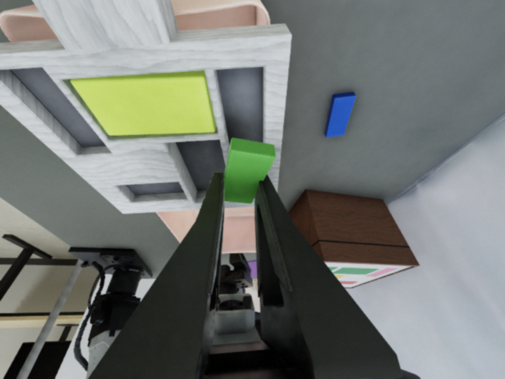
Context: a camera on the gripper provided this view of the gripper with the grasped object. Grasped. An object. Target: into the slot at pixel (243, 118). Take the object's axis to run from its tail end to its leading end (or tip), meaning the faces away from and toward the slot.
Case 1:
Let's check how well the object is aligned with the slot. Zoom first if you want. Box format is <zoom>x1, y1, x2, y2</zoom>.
<zoom>120, 20, 350, 250</zoom>
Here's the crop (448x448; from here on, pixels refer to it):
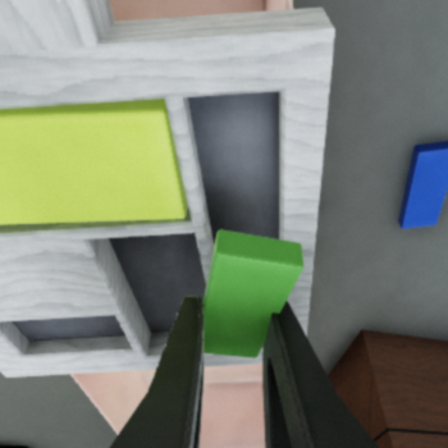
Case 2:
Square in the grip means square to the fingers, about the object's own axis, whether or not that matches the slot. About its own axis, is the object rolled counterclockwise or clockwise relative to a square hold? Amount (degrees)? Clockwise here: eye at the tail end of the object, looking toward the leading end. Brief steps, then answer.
Across its leading end, its midline runs from (205, 288) to (275, 298)
Square in the fingers, that would run from (204, 291) to (276, 295)
So it's rolled about 7° clockwise
Answer: 7° clockwise
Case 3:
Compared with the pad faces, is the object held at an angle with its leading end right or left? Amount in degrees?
2° right
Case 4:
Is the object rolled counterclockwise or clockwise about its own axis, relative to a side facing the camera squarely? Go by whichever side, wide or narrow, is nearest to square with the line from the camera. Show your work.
Across its leading end, its midline runs from (205, 288) to (275, 298)
Square to the camera, that would run from (204, 293) to (276, 294)
So it's rolled about 12° clockwise
Answer: clockwise
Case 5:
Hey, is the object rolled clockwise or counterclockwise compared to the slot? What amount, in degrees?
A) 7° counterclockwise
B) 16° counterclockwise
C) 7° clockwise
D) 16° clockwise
D
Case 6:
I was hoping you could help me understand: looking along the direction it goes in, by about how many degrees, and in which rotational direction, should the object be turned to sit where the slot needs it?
16° counterclockwise
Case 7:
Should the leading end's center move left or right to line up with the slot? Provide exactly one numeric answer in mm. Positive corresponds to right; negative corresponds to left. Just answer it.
0.2
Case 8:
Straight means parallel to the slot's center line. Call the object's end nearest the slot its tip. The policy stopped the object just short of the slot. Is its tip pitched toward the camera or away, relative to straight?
Its tip is pitched toward the camera.
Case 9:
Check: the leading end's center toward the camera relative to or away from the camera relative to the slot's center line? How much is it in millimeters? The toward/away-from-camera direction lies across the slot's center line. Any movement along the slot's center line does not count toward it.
17.5 mm away
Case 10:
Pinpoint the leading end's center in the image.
(241, 293)
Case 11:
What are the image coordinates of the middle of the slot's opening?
(240, 191)
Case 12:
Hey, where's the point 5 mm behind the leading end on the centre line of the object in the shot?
(240, 309)
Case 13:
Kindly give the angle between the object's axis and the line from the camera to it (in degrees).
52
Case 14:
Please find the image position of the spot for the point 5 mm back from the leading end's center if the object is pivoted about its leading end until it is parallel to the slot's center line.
(241, 307)
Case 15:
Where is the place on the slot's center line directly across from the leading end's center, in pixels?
(241, 240)
